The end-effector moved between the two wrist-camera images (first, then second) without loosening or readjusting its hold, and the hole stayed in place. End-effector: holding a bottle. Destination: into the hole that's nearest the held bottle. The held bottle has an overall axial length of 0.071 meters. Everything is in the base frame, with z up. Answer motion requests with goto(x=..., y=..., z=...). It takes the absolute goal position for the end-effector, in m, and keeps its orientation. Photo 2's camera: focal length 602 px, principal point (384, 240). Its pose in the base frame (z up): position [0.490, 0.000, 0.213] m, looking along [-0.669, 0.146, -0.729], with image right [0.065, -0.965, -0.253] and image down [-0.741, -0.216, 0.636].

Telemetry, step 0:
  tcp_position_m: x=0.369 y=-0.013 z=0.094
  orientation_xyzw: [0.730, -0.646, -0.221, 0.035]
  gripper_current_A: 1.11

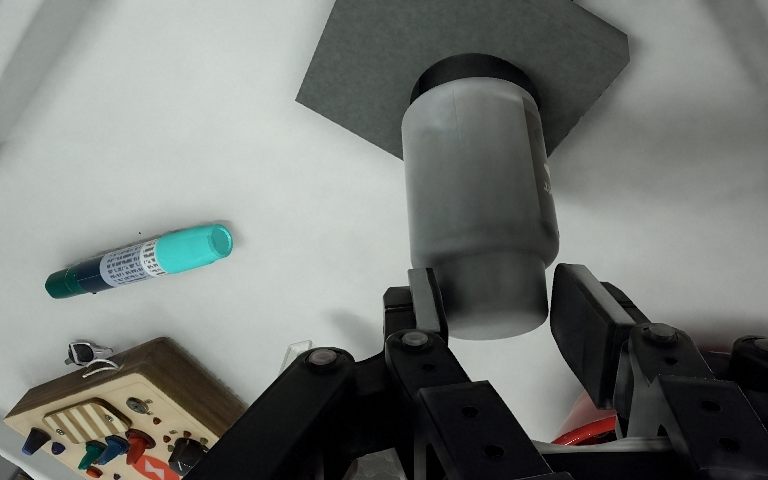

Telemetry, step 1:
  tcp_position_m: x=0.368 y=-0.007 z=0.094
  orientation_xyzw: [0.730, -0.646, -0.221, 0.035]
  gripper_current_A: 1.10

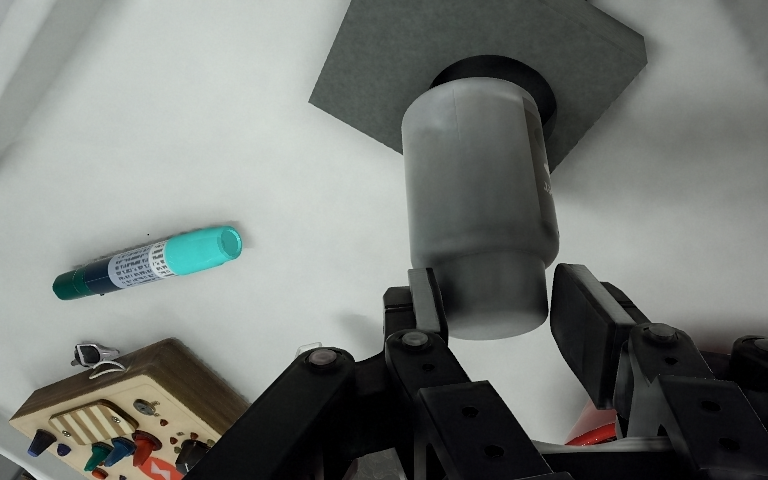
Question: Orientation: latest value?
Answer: [0.730, -0.646, -0.221, 0.035]

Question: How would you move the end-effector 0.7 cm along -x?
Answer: goto(x=0.361, y=-0.007, z=0.094)

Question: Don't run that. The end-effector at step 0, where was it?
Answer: x=0.369 y=-0.013 z=0.094

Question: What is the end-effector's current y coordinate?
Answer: -0.007
